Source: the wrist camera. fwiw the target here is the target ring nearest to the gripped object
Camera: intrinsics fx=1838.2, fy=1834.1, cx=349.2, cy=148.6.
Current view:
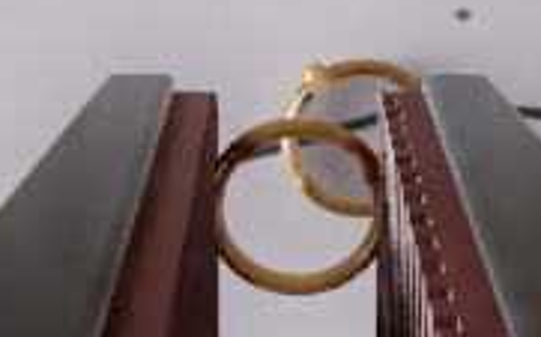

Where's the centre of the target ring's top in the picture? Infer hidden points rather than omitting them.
[359, 137]
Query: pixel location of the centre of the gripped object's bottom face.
[303, 199]
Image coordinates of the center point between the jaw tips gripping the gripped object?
[297, 248]
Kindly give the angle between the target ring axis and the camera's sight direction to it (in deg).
12 degrees
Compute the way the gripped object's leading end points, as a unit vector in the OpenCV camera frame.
[-0.03, -0.33, 0.94]
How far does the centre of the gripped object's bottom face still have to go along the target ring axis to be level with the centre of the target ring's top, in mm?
Hard to tell from nearly end-on: probably 9 to 24 mm. A look from the side would help.
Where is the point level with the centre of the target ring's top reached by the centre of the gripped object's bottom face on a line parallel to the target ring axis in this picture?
[302, 143]
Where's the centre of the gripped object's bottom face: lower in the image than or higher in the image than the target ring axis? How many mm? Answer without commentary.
Lower, 0.4 mm
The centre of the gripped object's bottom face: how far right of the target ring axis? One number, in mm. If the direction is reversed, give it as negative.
-4.3
